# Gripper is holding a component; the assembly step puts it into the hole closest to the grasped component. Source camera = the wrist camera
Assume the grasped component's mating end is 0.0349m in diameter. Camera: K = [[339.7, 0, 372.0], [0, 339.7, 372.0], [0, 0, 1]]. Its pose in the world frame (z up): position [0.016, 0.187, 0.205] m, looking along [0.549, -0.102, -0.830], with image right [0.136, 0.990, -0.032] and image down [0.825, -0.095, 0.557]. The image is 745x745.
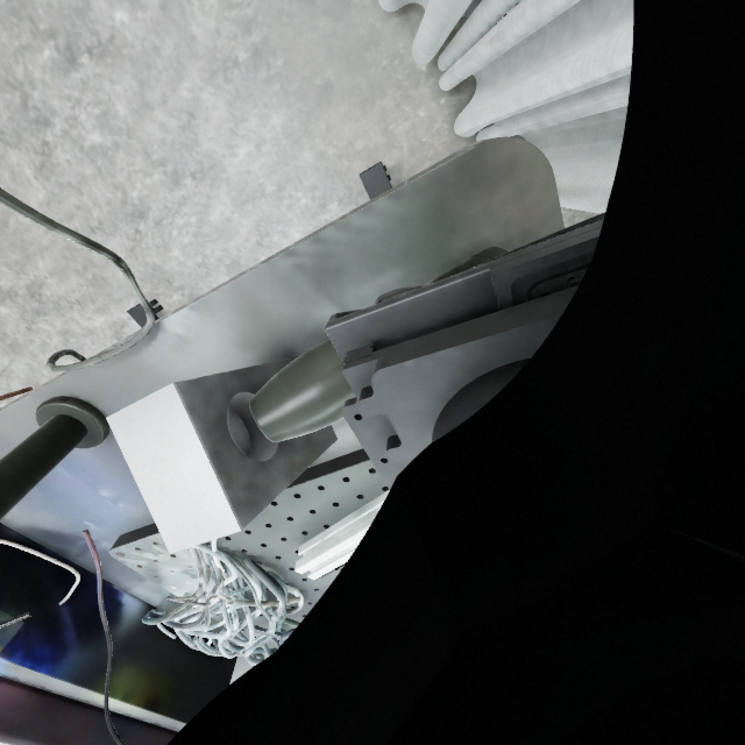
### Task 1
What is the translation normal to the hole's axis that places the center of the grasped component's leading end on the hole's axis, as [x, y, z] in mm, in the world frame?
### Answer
[0.5, 0.2, 0.0]
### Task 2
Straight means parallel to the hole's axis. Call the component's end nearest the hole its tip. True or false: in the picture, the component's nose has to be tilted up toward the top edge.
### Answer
True
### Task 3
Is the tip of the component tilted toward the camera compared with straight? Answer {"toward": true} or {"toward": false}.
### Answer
{"toward": true}
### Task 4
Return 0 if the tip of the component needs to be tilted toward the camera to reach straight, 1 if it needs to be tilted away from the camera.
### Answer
1
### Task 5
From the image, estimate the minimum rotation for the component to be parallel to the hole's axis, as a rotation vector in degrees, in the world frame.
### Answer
[22, 8, 5]
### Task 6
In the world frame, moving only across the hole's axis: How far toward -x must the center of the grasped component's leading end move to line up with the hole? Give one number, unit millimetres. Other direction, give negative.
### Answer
0
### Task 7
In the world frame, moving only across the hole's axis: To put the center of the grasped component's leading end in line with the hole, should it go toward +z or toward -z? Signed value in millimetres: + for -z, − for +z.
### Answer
0
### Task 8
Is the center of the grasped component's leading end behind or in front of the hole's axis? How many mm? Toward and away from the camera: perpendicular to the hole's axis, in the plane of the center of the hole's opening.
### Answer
0 mm
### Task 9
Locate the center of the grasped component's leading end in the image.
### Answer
(261, 421)
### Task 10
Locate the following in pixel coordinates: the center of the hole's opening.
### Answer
(254, 425)
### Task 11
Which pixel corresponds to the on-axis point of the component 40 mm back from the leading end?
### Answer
(331, 381)
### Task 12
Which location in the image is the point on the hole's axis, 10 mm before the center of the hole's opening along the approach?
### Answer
(270, 418)
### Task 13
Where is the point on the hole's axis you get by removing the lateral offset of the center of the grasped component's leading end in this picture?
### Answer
(262, 422)
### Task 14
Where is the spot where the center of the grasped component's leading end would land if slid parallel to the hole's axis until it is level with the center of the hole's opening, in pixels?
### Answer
(254, 425)
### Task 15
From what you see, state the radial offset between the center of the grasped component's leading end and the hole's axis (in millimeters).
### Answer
0 mm
